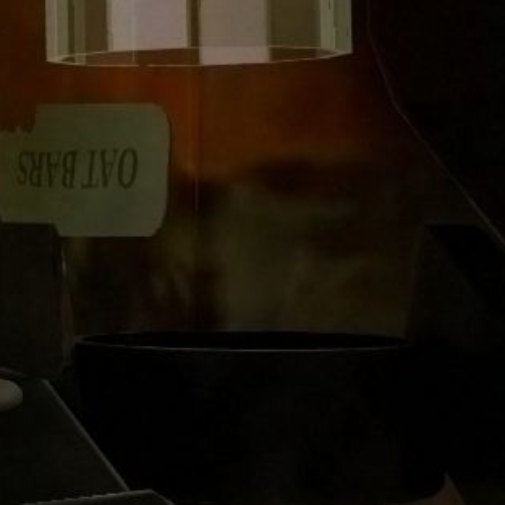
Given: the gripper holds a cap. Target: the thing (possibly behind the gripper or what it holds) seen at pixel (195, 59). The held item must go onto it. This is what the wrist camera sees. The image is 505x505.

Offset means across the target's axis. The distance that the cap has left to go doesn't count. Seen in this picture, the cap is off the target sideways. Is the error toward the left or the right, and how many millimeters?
Toward the right, 5 mm
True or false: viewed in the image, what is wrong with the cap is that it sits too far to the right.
True
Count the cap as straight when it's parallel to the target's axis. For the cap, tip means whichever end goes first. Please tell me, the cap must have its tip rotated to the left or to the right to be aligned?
To the right.
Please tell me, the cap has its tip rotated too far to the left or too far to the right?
Too far to the left.
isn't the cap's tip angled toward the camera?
no
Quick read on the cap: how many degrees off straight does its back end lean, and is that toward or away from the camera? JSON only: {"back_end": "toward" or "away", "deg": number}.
{"back_end": "toward", "deg": 3}
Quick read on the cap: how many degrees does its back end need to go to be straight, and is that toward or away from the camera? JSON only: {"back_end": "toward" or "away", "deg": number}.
{"back_end": "away", "deg": 3}
